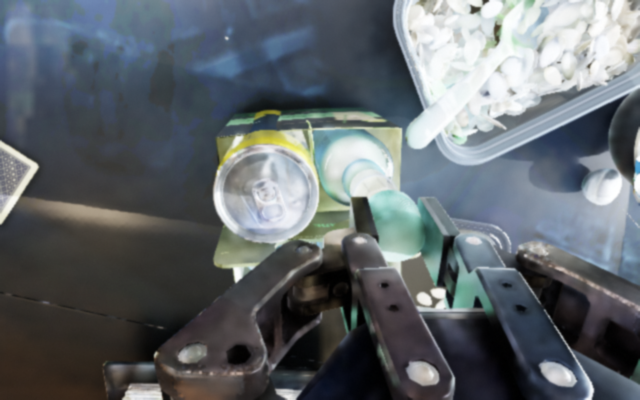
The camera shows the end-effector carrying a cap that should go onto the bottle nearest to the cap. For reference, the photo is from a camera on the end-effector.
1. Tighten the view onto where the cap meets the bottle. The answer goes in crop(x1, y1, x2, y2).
crop(330, 160, 430, 260)
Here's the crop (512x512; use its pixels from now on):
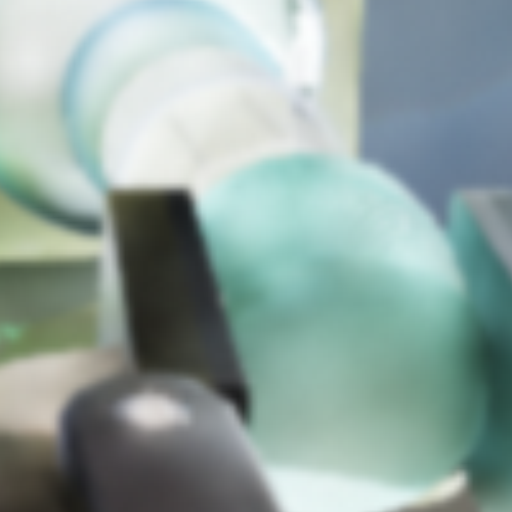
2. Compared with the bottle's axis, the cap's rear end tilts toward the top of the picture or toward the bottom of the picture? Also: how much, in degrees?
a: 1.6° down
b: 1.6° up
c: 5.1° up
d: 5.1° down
d
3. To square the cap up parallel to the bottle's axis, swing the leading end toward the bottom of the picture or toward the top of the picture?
Down
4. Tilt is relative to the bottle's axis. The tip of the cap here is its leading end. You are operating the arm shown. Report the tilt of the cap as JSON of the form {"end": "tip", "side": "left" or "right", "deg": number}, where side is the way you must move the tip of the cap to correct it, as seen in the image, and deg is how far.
{"end": "tip", "side": "left", "deg": 5.8}
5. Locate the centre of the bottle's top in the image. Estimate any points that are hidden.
x=269, y=240
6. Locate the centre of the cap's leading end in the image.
x=299, y=279
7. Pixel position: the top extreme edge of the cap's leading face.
x=309, y=151
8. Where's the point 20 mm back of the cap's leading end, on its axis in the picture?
x=339, y=391
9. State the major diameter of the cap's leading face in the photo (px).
281 px
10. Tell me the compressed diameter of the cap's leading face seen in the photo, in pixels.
245 px
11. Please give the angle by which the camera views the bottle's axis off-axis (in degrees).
25.4°
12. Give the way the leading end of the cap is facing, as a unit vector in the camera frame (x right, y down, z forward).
[0.00, -0.42, 0.91]
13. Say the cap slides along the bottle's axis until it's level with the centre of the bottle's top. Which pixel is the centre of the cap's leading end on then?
x=269, y=238
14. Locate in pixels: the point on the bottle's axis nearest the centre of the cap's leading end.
x=299, y=282
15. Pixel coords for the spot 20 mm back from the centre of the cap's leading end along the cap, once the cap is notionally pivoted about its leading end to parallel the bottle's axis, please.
x=365, y=371
